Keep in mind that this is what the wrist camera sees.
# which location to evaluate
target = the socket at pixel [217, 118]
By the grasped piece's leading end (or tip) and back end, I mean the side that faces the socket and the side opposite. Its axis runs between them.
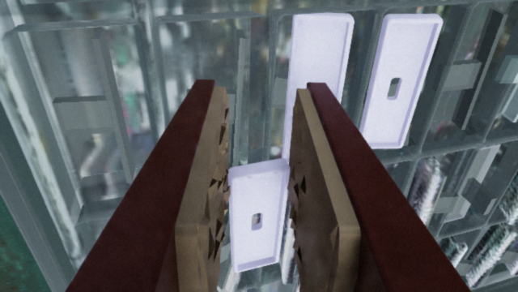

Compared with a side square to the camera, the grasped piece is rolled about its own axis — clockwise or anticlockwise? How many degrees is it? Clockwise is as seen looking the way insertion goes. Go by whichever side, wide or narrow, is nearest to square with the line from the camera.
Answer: 12° clockwise
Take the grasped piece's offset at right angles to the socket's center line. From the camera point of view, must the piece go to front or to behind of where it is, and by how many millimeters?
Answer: To front, 21.8 mm
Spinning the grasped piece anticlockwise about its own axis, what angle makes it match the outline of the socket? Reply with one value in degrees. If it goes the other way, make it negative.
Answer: -2
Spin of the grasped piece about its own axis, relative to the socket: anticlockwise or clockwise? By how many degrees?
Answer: 2° anticlockwise
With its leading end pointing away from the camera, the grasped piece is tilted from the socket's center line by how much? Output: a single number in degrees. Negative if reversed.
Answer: -6
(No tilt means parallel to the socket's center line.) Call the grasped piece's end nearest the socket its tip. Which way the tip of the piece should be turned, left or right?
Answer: It should be turned to the left.
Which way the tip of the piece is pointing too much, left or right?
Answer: It points too much to the right.
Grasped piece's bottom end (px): (255, 216)
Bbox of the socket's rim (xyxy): [151, 16, 269, 198]
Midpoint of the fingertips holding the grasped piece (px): (259, 139)
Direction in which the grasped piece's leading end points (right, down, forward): [-0.27, -0.67, 0.69]
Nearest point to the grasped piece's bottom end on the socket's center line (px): (227, 145)
